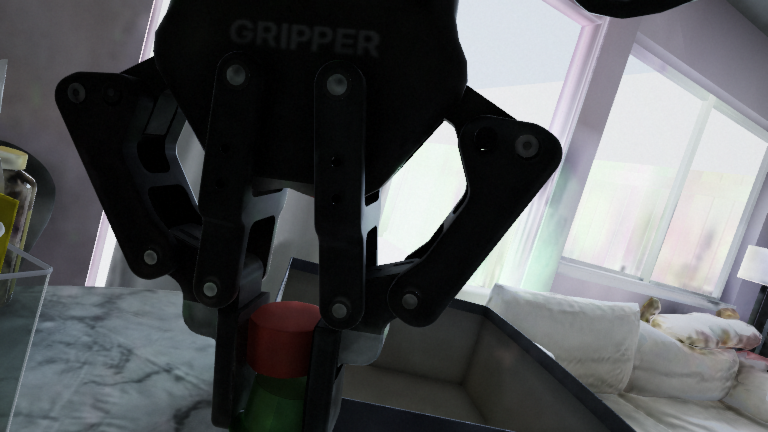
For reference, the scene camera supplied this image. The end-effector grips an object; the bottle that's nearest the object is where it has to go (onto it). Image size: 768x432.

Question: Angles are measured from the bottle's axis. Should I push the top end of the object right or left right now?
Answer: Right
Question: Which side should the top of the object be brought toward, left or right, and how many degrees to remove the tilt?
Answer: Right, 10°
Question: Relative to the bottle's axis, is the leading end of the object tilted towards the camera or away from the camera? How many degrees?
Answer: away, 4°
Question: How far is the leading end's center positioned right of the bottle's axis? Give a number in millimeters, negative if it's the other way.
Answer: -2.8
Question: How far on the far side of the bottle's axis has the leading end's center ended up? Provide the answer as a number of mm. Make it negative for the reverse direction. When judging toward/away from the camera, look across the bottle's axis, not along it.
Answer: 4.6
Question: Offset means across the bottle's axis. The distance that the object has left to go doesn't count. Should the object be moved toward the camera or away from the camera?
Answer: toward the camera
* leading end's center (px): (286, 358)
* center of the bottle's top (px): (289, 380)
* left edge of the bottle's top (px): (255, 372)
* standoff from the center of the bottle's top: 4.3 mm
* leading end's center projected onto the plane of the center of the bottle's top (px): (282, 371)
